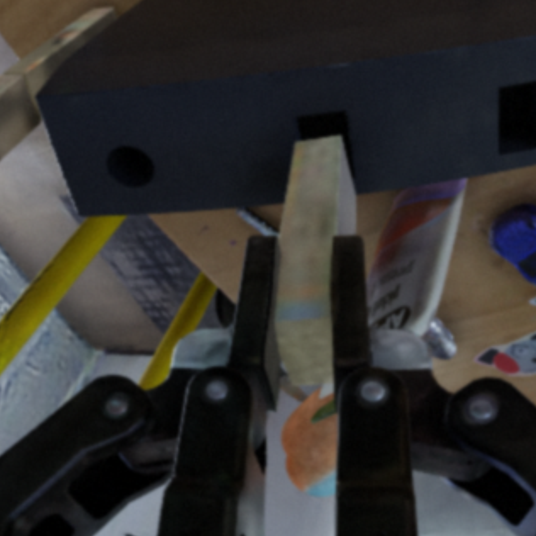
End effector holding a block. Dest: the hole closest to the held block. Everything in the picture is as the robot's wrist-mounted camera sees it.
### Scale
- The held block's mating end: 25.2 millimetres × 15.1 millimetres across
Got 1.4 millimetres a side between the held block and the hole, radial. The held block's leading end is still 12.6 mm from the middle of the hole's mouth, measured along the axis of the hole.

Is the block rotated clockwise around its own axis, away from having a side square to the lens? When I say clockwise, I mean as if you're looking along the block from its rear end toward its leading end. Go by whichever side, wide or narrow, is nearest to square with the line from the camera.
no
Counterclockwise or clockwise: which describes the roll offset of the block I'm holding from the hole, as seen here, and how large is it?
Counterclockwise, 5°.
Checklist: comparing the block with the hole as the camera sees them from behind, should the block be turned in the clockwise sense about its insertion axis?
Yes
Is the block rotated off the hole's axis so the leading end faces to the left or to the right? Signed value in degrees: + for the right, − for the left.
5
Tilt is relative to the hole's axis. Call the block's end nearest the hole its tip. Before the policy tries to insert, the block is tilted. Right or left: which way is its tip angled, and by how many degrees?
Right, 5 degrees
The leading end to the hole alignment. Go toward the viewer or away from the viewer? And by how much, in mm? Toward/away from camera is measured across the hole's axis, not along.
0.1 mm toward
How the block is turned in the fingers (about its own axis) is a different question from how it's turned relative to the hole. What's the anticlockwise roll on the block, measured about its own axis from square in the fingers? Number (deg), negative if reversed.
10
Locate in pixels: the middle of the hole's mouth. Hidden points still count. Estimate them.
[324, 148]
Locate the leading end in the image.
[326, 169]
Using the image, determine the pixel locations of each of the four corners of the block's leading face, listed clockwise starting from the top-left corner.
[294, 141], [341, 134], [356, 196], [312, 202]
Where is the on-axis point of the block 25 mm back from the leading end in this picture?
[321, 218]
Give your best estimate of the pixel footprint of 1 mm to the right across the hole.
3.0
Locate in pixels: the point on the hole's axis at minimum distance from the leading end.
[326, 169]
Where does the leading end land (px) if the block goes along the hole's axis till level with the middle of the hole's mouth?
[324, 149]
